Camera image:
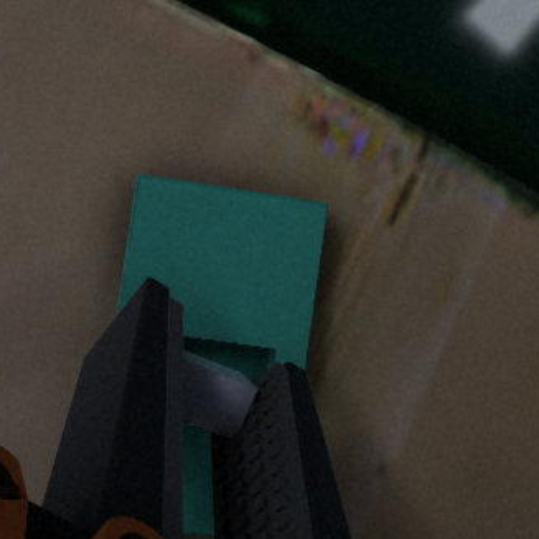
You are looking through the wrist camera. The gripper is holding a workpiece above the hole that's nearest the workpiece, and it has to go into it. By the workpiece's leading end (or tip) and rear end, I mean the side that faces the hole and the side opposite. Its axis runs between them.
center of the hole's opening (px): [222, 368]
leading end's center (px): [180, 378]
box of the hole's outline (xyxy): [167, 335, 276, 402]
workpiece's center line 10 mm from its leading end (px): [193, 392]
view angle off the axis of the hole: 9°
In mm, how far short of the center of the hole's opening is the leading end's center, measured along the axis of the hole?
Can't tell exactly from nearly end-on: probably 8 to 30 mm. A side view would settle it.
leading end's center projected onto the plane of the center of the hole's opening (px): [171, 369]
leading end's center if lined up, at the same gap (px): [237, 377]
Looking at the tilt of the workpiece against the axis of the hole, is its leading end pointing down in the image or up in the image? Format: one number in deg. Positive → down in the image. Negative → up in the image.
-10
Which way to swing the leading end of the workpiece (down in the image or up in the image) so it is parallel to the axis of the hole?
down
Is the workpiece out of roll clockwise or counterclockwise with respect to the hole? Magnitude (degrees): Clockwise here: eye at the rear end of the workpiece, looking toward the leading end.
15° clockwise
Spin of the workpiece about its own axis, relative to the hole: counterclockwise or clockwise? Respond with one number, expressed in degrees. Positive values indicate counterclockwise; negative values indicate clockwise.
-15
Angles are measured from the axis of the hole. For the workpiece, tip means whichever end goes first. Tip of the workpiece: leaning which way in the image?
Left
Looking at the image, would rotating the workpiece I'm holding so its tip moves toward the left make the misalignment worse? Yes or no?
Yes
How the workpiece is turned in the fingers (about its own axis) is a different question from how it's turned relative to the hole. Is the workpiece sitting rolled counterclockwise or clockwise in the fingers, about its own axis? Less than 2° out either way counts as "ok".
counterclockwise
